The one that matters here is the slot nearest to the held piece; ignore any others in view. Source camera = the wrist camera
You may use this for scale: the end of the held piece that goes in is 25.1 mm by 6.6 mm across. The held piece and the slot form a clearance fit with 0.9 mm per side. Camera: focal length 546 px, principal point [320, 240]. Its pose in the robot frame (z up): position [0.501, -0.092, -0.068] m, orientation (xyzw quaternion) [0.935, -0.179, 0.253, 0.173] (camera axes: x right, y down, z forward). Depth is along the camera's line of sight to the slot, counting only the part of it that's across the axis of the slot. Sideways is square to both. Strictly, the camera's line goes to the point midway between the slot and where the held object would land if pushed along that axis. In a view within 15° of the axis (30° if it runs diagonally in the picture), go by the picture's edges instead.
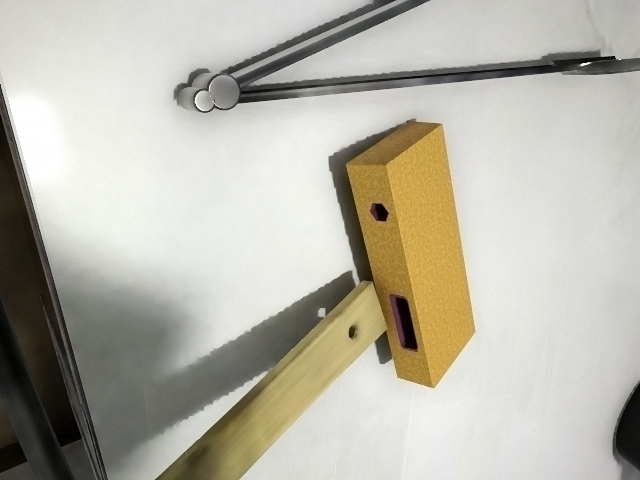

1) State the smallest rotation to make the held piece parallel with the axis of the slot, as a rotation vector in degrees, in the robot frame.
[0, 1, -1]
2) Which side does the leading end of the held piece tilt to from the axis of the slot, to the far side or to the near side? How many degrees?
1.2° to the near side
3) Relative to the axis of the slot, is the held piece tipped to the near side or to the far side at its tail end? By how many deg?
1.2° to the far side
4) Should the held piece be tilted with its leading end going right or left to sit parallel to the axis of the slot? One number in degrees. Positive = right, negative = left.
-0.4
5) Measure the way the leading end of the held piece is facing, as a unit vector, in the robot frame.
[0.96, 0.01, -0.29]
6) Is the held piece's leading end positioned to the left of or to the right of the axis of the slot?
left
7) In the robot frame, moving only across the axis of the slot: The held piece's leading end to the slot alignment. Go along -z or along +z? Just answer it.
+z
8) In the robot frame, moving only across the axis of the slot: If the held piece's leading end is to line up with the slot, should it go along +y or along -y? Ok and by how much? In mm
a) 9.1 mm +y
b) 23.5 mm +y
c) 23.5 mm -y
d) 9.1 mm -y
d
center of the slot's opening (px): [404, 323]
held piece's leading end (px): [376, 304]
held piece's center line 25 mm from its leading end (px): [341, 338]
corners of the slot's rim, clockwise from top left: [389, 295], [406, 299], [418, 350], [401, 346]
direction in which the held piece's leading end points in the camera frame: [0.62, -0.48, 0.62]
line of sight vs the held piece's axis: 51.4°
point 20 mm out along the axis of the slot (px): [379, 351]
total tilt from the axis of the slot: 1.2°
